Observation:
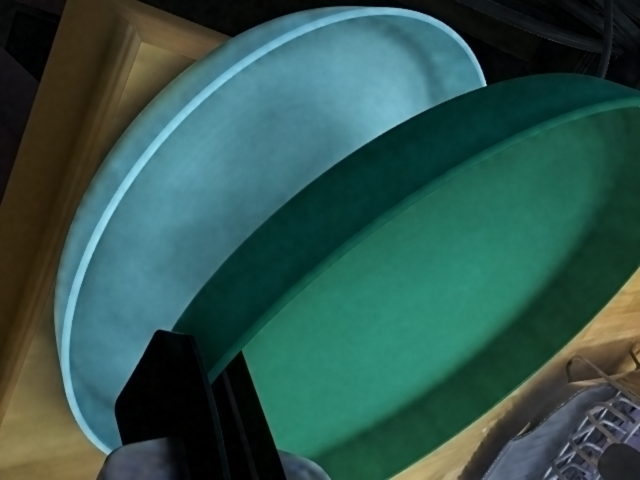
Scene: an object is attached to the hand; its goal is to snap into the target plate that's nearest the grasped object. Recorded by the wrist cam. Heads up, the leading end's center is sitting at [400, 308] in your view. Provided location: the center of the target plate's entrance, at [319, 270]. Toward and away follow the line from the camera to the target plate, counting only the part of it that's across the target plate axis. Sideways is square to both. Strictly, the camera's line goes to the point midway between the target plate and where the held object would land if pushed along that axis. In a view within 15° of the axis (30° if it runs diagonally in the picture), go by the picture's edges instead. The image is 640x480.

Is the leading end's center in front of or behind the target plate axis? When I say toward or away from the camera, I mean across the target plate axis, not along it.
In front

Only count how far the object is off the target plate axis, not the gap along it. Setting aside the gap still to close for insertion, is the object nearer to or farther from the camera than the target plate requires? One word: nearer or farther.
nearer
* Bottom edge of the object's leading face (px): [198, 473]
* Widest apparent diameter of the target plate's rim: 534 px
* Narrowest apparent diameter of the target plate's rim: 303 px
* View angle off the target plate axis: 57°
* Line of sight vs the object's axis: 68°
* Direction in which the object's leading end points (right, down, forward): [-0.51, -0.69, 0.52]
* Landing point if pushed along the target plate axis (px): [321, 243]
